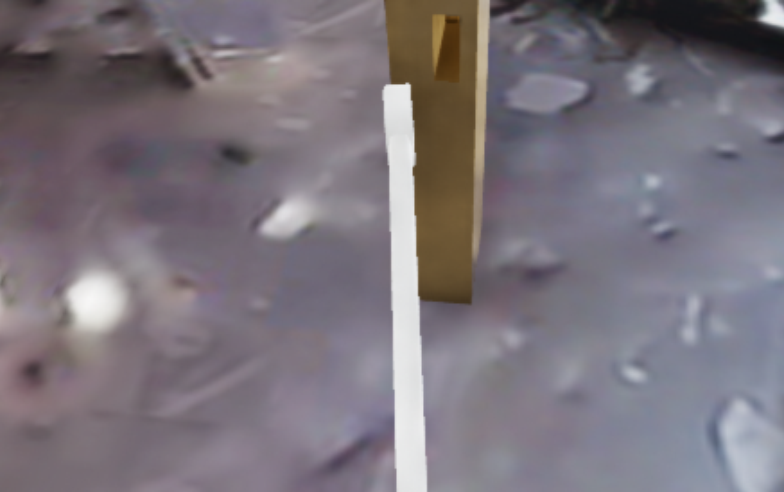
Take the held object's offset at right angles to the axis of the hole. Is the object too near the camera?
No
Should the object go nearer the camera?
Yes
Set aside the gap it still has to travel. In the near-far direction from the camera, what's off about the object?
It's too far from the camera.
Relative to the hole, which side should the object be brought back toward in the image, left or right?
Right
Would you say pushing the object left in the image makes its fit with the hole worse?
Yes
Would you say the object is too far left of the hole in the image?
Yes
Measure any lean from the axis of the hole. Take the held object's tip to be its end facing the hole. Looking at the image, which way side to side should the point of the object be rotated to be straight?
Right
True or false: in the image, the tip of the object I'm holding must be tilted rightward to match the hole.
True
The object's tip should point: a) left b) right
b
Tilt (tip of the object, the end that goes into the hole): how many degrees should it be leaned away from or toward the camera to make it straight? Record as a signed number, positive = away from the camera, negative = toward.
-2°
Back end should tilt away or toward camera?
away
